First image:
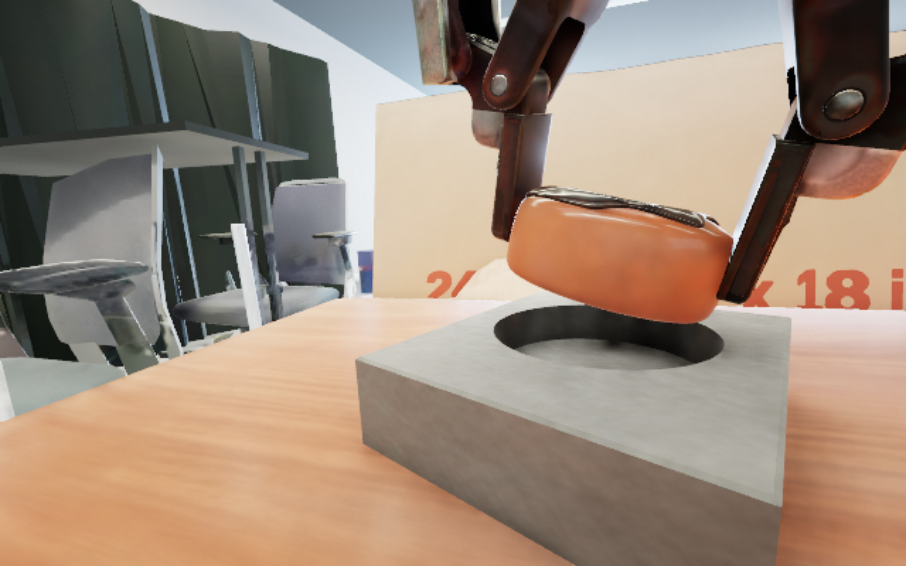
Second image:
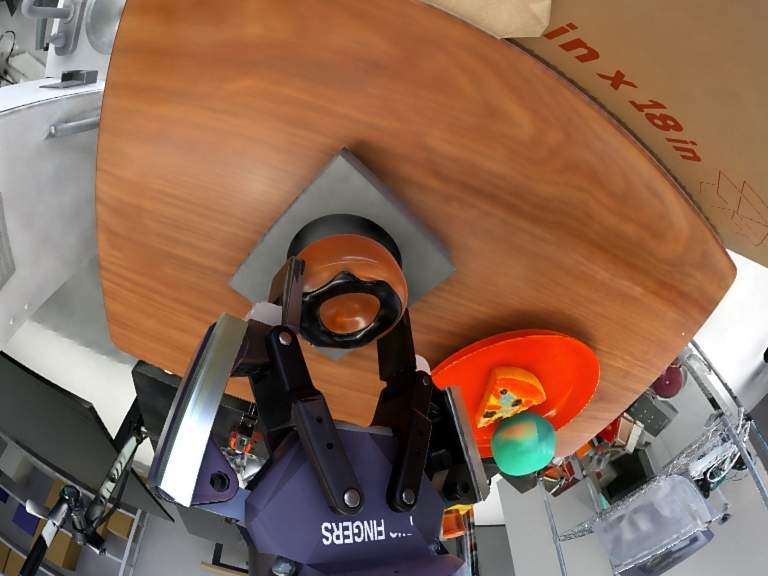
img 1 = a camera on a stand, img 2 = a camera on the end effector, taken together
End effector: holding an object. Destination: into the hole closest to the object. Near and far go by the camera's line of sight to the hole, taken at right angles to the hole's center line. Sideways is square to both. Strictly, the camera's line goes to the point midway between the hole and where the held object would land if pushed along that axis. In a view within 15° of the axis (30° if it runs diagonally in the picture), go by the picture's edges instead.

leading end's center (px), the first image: (598, 287)
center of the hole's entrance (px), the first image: (597, 329)
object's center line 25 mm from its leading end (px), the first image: (623, 206)
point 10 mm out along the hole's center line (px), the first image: (598, 297)
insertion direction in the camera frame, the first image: [0.05, 0.98, 0.17]
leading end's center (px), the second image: (341, 281)
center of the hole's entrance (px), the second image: (343, 268)
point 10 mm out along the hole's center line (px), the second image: (341, 278)
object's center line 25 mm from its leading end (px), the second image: (349, 314)
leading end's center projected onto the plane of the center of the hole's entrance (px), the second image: (343, 268)
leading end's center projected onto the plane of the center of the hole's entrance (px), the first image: (598, 328)

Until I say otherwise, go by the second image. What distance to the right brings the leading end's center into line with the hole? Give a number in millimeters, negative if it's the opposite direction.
-0.2

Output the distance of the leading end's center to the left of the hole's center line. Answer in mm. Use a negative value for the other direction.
-0.2

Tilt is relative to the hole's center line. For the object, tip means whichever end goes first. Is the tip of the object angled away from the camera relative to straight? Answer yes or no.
no

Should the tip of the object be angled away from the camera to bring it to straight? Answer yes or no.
yes

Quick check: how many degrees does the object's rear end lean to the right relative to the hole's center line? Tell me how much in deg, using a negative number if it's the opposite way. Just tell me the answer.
+14

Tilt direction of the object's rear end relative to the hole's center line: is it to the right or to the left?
right
